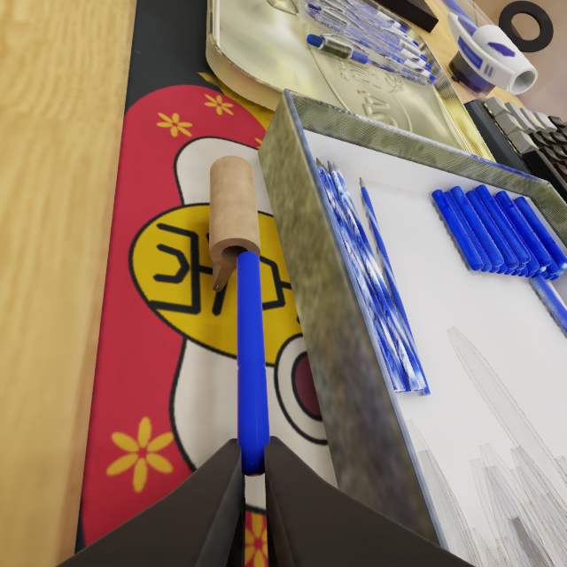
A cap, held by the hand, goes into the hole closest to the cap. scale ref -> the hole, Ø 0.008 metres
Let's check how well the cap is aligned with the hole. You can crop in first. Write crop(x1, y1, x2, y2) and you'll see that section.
crop(160, 190, 340, 370)
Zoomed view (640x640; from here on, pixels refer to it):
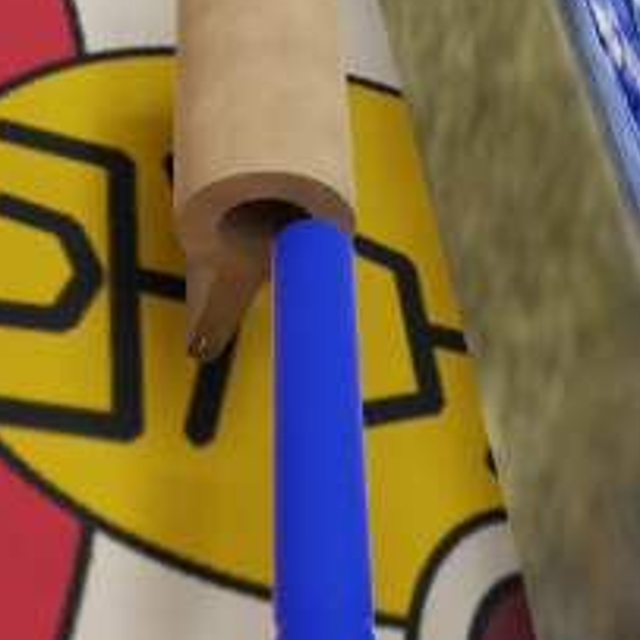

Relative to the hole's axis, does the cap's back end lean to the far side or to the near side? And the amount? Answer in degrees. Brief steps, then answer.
If it were straight, the cap would be seen about 53° from end-on
It's seen about 48° from end-on
Its back end leans 53 - 48 = 5° to the near side, so its leading end points to the far side
Final answer: near side, 5°

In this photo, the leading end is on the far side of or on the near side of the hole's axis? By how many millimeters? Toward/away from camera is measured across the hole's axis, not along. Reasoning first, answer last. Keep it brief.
Leading end at (312, 245), hole at (266, 228)
Gap along the axis ≈ 3.3 mm
Pushed straight in, it lands at (310, 213)
Its miss has a component of 13.6 px to the near side
Scale that way ≈ 7.53 px/mm
Offset = 13.6 / 7.53 = 1.8 mm
Final answer: near side, 1.8 mm

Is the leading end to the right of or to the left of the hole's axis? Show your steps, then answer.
Leading end at (312, 245), hole at (266, 228)
Gap along the axis ≈ 3.3 mm
Pushed straight in, it lands at (310, 213)
Its miss has a component of 44.1 px right
Scale that way ≈ 12.28 px/mm
Offset = 44.1 / 12.28 = 3.6 mm
Final answer: right

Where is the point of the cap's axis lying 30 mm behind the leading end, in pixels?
(322, 579)

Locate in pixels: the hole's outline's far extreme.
(269, 258)

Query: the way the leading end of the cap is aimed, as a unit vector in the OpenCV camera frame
[-0.08, -0.78, 0.62]

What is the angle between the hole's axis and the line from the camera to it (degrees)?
52°

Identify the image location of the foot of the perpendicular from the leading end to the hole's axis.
(268, 260)
